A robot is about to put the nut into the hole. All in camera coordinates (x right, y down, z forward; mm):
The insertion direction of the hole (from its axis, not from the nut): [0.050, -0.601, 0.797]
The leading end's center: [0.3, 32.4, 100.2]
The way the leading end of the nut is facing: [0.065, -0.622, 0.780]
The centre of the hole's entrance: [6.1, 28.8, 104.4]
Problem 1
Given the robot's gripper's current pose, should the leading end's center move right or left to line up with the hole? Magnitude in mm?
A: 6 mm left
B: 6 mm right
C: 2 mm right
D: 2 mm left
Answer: B

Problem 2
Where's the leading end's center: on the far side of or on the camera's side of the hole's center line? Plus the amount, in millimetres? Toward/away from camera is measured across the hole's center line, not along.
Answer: 0 mm

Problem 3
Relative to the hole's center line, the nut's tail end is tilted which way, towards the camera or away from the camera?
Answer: away

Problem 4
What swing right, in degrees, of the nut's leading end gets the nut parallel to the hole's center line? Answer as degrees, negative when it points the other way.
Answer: -1
